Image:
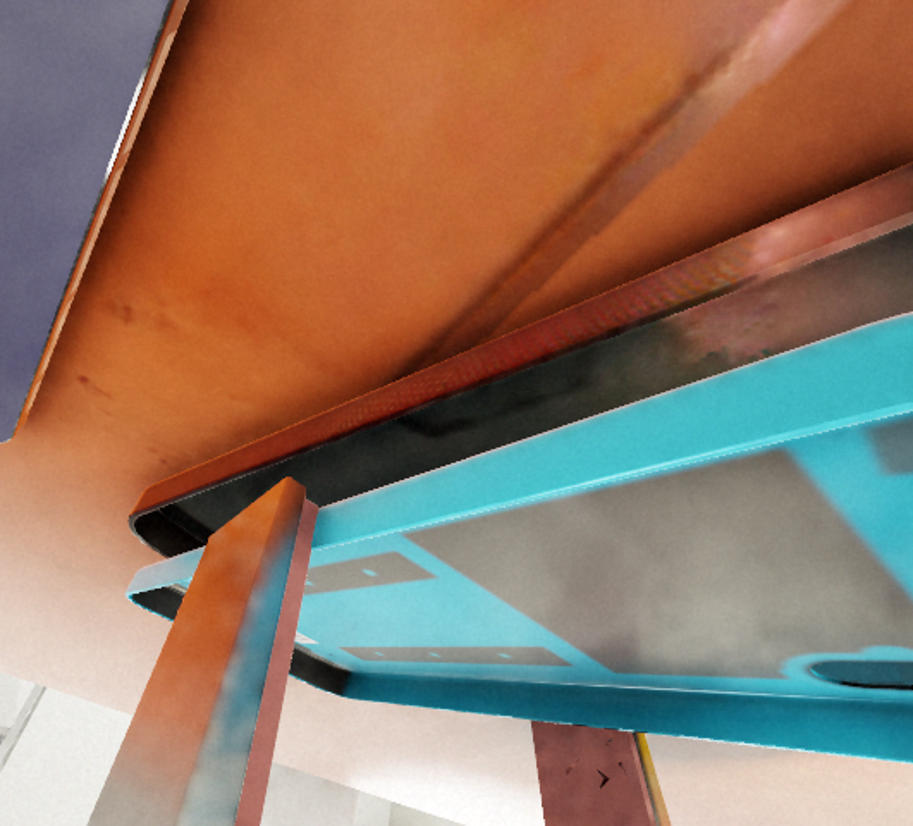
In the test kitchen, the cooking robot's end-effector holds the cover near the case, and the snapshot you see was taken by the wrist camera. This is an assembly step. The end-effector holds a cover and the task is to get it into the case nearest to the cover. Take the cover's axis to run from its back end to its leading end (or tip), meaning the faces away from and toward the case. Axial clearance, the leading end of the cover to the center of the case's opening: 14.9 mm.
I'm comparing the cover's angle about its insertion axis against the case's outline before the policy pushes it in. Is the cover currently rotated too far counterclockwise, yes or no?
Yes.

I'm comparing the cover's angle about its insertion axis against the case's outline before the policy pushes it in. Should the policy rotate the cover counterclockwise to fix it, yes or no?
No.

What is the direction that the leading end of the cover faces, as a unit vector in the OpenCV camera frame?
[0.28, -0.78, 0.57]

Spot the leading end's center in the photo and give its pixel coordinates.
(449, 608)

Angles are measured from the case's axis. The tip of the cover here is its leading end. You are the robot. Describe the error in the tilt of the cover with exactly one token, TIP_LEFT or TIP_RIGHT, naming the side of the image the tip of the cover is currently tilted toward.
TIP_RIGHT

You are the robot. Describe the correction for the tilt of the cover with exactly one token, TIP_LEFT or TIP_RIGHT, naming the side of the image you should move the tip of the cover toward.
TIP_LEFT

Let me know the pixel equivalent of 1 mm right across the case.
5.1

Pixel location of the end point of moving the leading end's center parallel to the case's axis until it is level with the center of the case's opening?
(455, 539)

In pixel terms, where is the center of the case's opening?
(496, 543)

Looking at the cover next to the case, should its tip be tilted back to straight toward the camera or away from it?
Its tip should be tilted back away from the camera.
